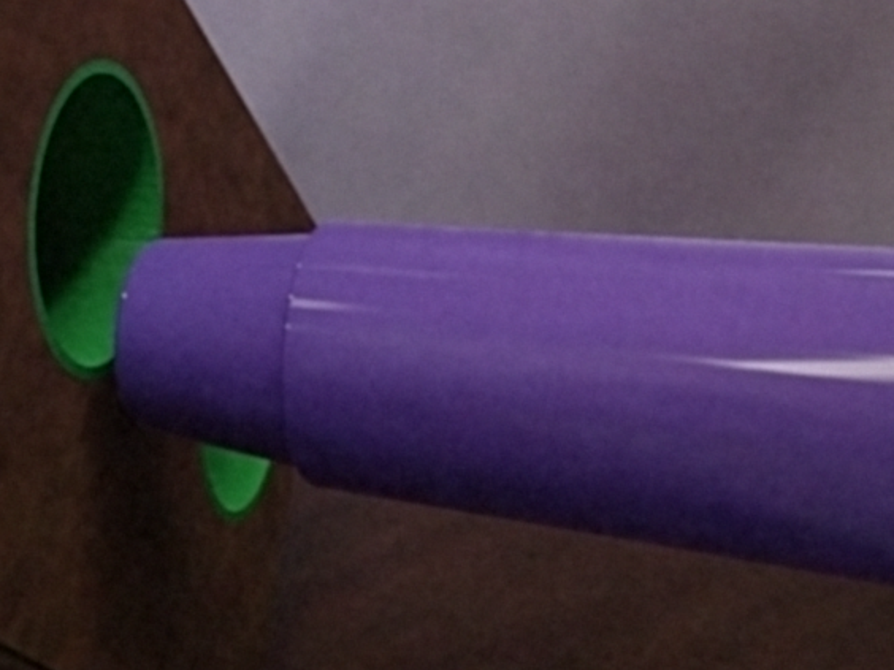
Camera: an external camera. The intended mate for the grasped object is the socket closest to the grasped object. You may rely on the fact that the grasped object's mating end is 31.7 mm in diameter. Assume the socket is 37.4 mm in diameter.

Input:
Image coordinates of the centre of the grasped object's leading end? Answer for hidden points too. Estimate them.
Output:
(150, 332)
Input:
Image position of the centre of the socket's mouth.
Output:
(102, 218)
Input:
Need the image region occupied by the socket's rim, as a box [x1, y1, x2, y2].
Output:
[35, 72, 158, 364]
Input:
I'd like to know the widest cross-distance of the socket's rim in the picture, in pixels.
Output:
293 px
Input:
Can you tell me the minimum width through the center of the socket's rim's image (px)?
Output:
122 px
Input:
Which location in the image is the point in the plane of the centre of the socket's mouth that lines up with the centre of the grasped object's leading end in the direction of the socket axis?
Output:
(113, 328)
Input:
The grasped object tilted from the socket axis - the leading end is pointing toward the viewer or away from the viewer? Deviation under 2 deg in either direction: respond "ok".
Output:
ok
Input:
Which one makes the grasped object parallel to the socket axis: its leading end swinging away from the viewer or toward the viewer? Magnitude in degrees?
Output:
toward, 1 deg
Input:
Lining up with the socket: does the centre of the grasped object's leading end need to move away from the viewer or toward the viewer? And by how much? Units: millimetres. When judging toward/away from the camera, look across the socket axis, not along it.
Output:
toward, 6 mm
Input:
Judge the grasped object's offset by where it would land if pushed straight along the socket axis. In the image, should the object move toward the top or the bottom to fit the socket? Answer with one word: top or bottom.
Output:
top
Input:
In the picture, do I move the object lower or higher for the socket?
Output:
Move it higher in the picture.
